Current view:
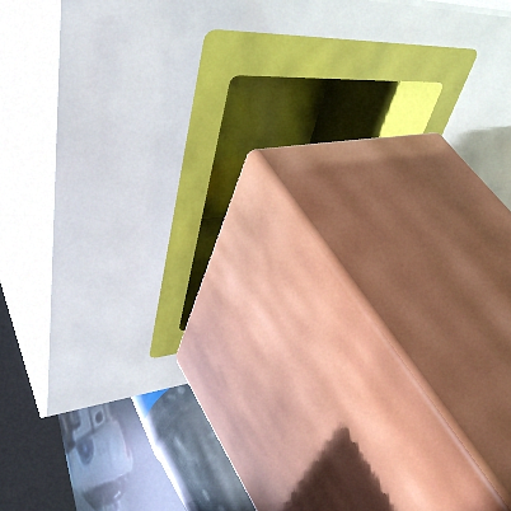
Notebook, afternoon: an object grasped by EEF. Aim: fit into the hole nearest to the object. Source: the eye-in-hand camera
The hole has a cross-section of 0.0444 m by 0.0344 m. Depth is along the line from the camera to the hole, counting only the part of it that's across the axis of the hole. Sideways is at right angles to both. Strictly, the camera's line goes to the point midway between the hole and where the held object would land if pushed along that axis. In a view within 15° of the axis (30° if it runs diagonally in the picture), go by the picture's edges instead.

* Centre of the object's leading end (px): (299, 247)
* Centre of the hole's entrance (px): (306, 212)
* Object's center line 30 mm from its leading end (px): (423, 426)
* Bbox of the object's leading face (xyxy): [172, 127, 437, 357]
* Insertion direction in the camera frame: [-0.49, -0.66, 0.57]
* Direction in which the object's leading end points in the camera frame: [-0.53, -0.73, 0.43]
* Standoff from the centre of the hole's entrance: 8.7 mm
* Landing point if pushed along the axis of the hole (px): (272, 210)

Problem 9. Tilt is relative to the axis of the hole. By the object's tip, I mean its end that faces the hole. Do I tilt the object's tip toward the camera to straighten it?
No.

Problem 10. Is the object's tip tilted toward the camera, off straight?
Yes.

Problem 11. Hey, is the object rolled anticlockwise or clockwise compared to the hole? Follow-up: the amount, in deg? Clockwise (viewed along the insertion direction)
Clockwise, 1°

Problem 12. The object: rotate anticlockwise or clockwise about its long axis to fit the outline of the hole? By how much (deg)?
Anticlockwise, 1°

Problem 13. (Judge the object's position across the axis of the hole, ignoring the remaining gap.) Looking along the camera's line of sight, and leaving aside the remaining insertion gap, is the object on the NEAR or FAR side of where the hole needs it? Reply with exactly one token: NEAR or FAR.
NEAR

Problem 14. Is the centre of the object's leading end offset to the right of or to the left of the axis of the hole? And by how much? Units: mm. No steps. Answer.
Left, 3.9 mm
